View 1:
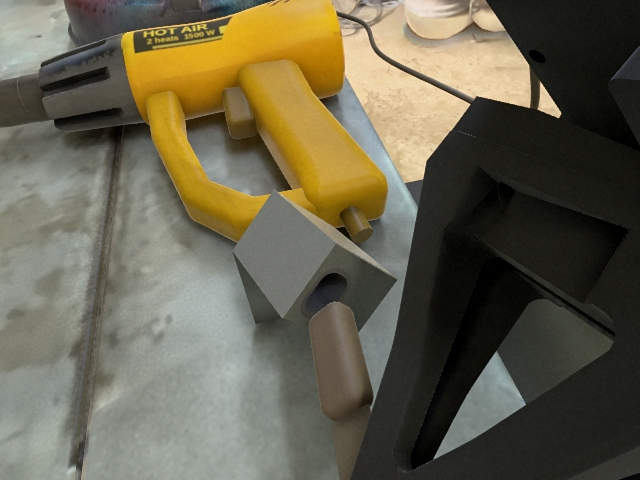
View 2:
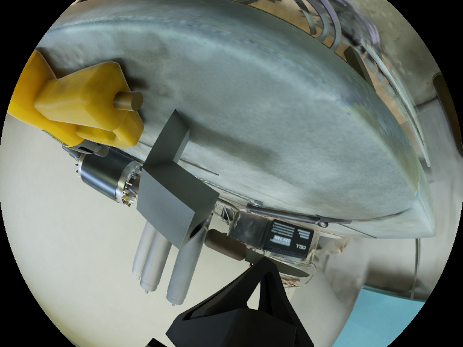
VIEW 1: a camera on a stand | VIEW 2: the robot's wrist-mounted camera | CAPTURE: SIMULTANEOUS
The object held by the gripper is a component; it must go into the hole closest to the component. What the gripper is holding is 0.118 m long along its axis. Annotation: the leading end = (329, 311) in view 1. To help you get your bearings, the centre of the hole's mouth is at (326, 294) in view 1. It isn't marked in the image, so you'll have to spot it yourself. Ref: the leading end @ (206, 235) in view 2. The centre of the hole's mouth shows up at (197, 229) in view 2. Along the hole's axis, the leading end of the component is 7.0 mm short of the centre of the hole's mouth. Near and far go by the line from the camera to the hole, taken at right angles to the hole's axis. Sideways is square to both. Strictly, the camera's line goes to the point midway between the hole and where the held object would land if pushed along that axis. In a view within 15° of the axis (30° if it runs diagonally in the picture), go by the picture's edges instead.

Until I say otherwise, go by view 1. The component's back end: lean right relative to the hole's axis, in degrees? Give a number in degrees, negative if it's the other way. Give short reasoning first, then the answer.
Leading end at (329, 311)
30 mm back along its center line: (347, 403)
If it were straight, that would be at (390, 379)
The difference has a component of 48.5 px left
At about 3.98 px/mm, that's 48.5 / 3.98 = 12.2 mm
Its back end leans asin(12.2 / 30) = 24° that way, so its leading end points right
So: -24
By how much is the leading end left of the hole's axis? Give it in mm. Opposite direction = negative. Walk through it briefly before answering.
Leading end at (329, 311), hole at (326, 294)
Gap along the axis ≈ 7.0 mm
Pushed straight in, it lands at (317, 298)
Its miss has a component of 9.0 px left
Scale that way ≈ 3.13 px/mm
Offset = 9.0 / 3.13 = 2.9 mm
So: 2.9
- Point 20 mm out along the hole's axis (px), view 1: (362, 333)
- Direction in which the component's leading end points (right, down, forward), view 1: [-0.14, -0.65, 0.75]
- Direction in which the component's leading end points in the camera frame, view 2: [-0.83, -0.53, -0.18]
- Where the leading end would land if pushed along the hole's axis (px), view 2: (198, 229)
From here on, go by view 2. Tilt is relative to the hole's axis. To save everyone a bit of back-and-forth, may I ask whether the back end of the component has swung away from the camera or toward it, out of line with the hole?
Away
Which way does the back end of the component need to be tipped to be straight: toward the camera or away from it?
The back end needs to be tipped toward the camera.
